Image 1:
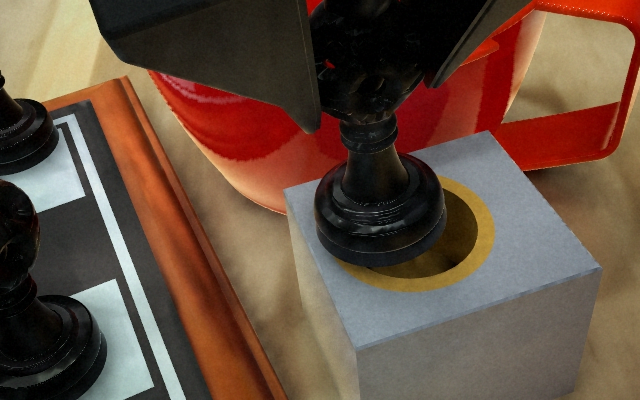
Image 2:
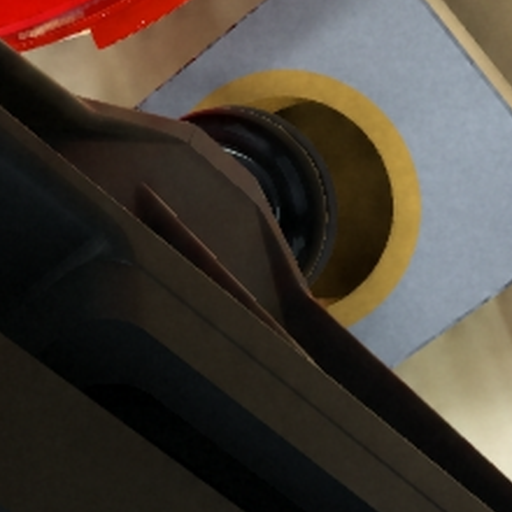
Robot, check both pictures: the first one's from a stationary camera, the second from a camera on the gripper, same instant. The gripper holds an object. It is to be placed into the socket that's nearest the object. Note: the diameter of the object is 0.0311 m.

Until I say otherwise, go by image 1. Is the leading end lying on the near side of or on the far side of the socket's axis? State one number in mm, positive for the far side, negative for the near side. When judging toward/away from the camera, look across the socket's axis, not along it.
1.0

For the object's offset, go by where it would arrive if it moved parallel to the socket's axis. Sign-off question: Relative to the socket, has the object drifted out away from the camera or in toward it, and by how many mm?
Out away from the camera, 1.0 mm

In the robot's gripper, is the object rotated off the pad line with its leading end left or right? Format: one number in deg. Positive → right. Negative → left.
-3

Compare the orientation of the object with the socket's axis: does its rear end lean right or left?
left

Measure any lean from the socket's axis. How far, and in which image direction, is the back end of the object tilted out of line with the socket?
4° to the left
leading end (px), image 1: (380, 218)
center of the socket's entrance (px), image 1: (409, 227)
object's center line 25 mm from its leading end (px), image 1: (368, 137)
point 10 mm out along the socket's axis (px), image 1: (408, 196)
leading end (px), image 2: (234, 212)
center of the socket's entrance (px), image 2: (283, 205)
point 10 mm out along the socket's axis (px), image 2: (266, 208)
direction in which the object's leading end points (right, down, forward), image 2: [0.39, -0.05, 0.92]
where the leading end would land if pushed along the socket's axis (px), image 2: (238, 211)
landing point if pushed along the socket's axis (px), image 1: (381, 225)

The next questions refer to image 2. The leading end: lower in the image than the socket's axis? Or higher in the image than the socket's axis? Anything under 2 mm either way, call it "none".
none

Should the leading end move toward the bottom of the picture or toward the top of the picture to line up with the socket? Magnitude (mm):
0.9 mm up
